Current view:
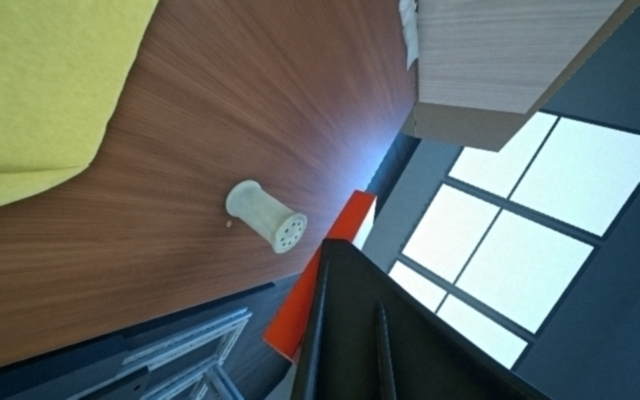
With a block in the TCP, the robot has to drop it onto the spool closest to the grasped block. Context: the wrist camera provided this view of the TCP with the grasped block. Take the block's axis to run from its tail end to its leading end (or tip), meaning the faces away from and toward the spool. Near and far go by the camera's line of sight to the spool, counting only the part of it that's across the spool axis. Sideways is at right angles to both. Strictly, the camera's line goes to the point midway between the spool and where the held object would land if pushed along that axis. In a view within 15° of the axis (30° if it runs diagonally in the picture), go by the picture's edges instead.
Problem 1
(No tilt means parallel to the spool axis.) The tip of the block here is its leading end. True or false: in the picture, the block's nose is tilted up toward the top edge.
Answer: False
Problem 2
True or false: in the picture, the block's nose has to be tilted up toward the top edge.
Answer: True
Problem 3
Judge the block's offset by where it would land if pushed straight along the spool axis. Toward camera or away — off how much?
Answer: 11 mm toward the camera.
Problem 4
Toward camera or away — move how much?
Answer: 11 mm away from the camera.
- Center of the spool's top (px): (291, 234)
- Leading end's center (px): (322, 259)
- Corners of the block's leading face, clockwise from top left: (355, 188), (354, 218), (278, 352), (261, 337)
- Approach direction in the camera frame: [-0.77, -0.46, 0.44]
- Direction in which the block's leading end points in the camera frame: [-0.87, -0.29, 0.40]
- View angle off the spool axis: 62.9°
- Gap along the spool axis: 29 mm
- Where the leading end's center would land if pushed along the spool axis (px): (283, 230)
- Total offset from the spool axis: 11 mm
